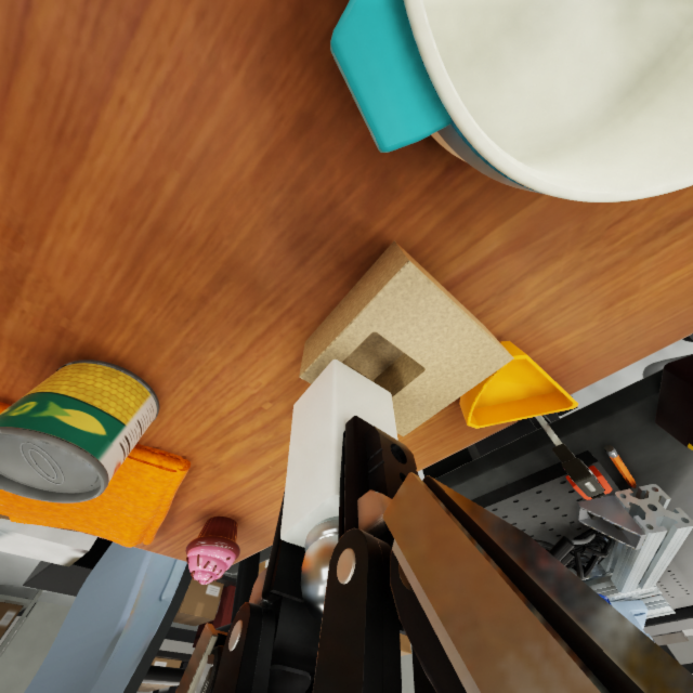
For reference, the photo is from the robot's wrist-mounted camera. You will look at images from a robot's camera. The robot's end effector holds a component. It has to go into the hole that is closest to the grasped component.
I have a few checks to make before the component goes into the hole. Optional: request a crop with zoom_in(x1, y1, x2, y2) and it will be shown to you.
zoom_in(240, 190, 510, 460)
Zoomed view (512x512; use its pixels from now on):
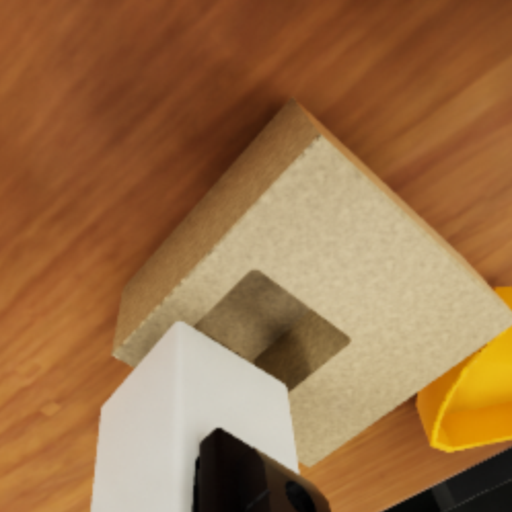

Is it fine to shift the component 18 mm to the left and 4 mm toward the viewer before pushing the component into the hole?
Not yet. That move goes the wrong way. Tilt the component's tail end 4° away from the viewer, pivoting on its leading end. Turn it 2° clockwise, as seen from its tail end. Shift the component 18 mm to the right and 4 mm toward the viewer. Then push it straight in.

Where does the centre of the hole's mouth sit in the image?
[257, 348]

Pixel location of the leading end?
[193, 396]

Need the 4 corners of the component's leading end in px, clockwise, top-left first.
[178, 316], [288, 384], [205, 462], [99, 407]

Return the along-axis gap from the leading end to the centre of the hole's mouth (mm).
12

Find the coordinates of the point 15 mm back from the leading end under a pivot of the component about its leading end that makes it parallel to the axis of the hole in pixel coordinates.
[194, 441]

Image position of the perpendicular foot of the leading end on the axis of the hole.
[263, 379]

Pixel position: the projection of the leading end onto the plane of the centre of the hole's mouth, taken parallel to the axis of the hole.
[192, 365]
